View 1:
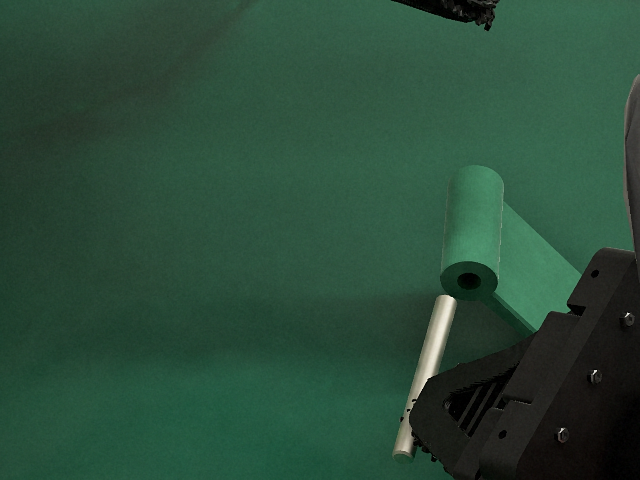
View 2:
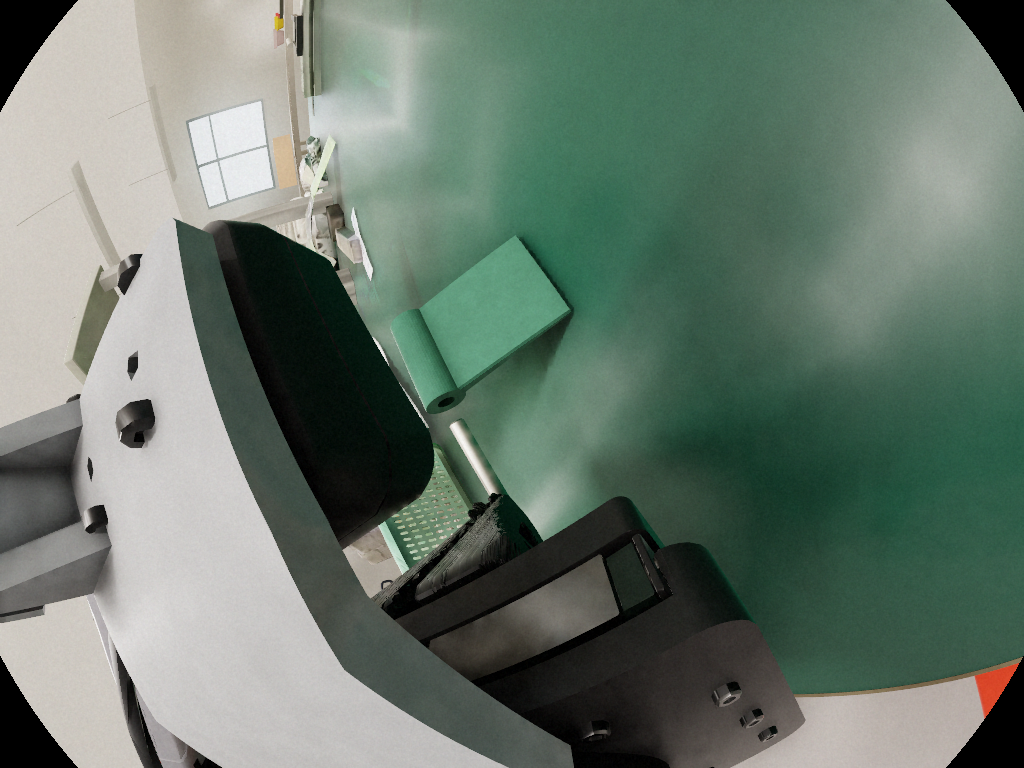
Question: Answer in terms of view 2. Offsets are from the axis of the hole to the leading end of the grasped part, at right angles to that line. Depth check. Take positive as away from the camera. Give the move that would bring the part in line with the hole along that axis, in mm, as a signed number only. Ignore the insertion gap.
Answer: -6
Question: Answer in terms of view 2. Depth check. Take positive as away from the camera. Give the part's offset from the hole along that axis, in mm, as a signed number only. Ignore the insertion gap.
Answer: +6
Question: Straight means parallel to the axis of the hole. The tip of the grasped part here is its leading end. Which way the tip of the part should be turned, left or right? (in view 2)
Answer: It should be turned to the right.
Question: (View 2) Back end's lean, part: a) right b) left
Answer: a
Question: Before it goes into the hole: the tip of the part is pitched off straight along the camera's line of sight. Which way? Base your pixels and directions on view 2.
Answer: Toward the lens
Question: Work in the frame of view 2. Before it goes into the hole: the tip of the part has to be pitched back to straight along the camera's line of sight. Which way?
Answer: Away from the lens
